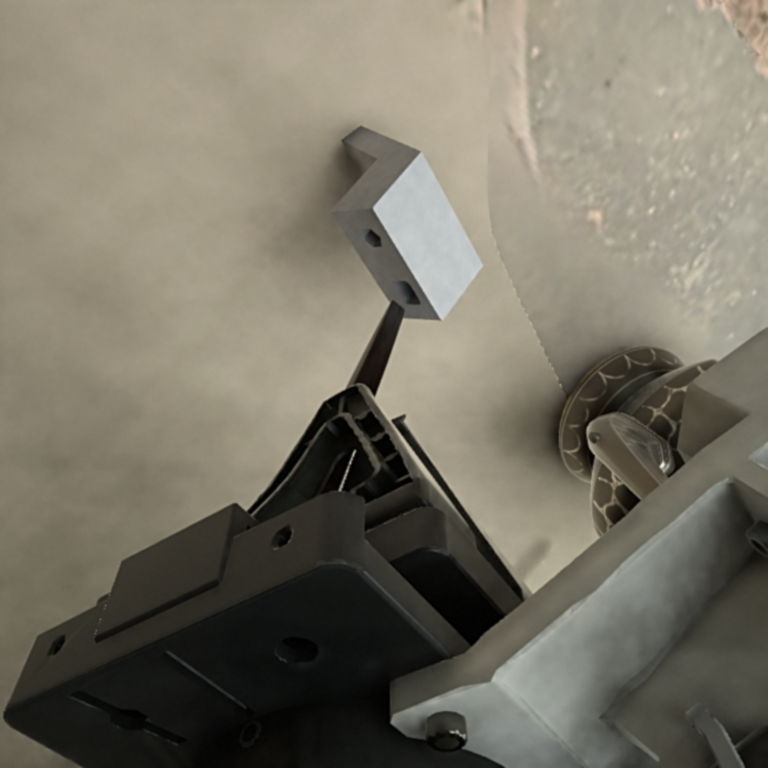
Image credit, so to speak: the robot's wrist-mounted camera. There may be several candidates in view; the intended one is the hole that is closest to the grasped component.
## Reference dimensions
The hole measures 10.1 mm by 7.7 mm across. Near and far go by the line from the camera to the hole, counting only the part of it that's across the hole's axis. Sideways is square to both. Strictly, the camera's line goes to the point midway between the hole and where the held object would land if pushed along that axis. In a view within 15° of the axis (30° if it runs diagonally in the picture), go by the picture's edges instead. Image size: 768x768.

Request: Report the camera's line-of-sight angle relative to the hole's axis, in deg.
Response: 59.2°

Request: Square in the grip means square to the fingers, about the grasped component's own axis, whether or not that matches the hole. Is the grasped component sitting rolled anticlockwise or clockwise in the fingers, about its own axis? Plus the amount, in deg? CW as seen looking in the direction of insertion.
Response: Anticlockwise, 15.2°

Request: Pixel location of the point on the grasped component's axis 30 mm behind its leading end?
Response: [367, 376]

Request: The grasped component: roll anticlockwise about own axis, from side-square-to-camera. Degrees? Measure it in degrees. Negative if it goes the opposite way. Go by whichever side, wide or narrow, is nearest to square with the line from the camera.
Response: -22.4

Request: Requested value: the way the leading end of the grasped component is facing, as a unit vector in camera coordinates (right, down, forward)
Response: [0.31, -0.75, 0.59]

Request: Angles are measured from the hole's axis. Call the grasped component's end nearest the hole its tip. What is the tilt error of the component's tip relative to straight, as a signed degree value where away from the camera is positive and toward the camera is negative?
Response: +13.1°

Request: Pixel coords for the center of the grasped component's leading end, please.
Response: [398, 305]

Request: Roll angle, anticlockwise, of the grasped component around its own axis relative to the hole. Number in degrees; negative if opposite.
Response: 20.7

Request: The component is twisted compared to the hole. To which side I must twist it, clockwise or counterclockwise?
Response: Clockwise

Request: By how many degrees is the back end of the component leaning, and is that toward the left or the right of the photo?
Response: 10.8°, toward the right.

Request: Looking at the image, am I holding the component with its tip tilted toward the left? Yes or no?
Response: Yes

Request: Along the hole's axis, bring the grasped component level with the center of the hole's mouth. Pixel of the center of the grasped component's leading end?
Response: [404, 297]

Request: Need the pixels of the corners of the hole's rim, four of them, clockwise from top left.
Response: [390, 280], [407, 280], [422, 305], [405, 304]

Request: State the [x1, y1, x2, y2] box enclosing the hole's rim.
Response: [390, 280, 422, 305]

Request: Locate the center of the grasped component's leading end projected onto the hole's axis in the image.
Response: [400, 300]

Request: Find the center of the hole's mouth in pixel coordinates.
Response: [406, 292]

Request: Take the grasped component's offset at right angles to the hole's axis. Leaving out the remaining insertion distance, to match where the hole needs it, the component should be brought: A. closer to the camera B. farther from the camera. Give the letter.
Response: A

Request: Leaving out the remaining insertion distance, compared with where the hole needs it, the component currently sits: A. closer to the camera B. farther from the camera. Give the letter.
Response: B
